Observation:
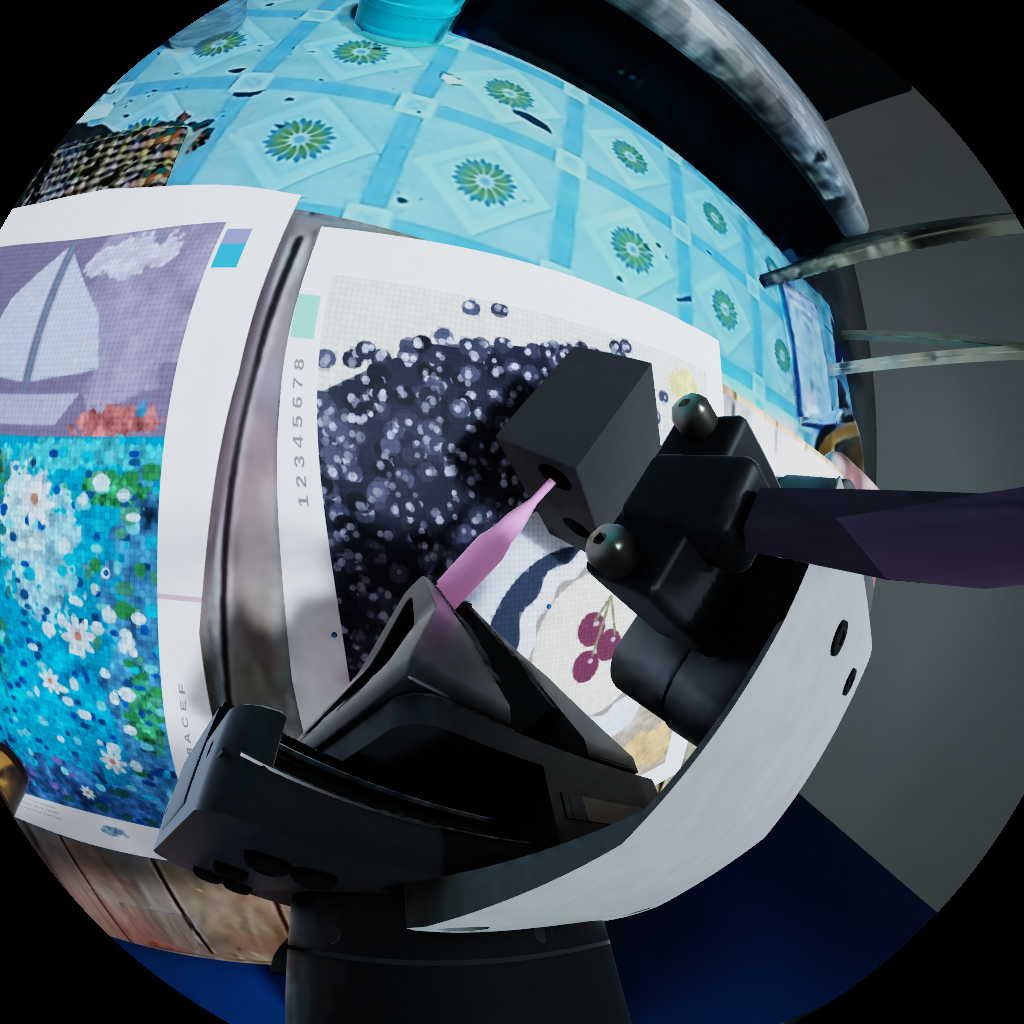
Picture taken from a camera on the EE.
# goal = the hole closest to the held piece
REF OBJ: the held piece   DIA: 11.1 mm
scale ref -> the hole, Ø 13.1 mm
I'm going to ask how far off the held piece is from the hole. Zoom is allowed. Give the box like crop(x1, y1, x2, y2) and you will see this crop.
crop(490, 420, 640, 570)
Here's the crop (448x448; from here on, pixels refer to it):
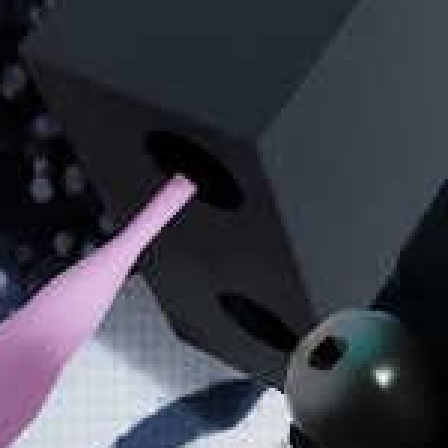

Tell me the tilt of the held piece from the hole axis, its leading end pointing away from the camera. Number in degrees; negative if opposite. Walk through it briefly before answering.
If it were straight, the held piece would be seen about 69° from end-on
It's seen about 88° from end-on
Its rear end leans 88 - 69 = 19° away from the camera, so its leading end points toward the camera
Final answer: -19

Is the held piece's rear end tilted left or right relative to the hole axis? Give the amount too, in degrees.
Left, 6°

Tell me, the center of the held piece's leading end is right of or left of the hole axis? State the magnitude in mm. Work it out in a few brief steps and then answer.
Leading end at (187, 180), hole at (193, 171)
Gap along the axis ≈ 1.3 mm
Pushed straight in, it lands at (194, 171)
Its miss has a component of 1.0 px right
Scale that way ≈ 9.2 px/mm
Offset = 1.0 / 9.2 = 0.1 mm
Final answer: Right, 0.1 mm
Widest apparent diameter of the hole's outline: 120 px
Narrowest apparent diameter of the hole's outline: 45 px
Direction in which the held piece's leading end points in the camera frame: [0.68, -0.73, -0.09]
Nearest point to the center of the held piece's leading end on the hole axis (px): (187, 180)
